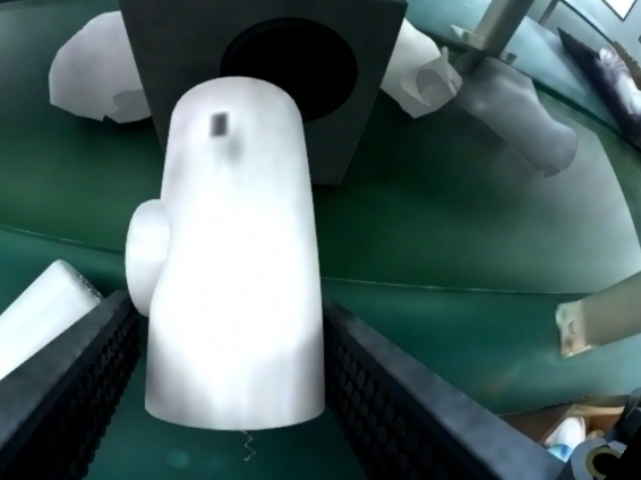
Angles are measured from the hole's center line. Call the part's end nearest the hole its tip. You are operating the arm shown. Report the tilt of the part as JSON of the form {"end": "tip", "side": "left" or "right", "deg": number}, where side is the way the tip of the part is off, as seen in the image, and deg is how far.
{"end": "tip", "side": "left", "deg": 4}

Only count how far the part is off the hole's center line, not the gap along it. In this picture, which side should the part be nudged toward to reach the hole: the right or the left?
It should be nudged toward the right.

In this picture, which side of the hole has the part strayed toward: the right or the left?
It has strayed toward the left.

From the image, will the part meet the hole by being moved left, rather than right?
No

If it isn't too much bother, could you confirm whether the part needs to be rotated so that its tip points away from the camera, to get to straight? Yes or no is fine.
Yes

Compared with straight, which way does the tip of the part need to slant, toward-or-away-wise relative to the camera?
Away from the camera

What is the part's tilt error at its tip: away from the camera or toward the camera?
The tip is off by 3° toward the camera.

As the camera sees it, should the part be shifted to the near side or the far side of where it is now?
the near side

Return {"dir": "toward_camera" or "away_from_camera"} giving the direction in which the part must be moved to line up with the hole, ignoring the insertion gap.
{"dir": "toward_camera"}

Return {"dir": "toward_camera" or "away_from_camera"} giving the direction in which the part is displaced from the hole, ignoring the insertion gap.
{"dir": "away_from_camera"}
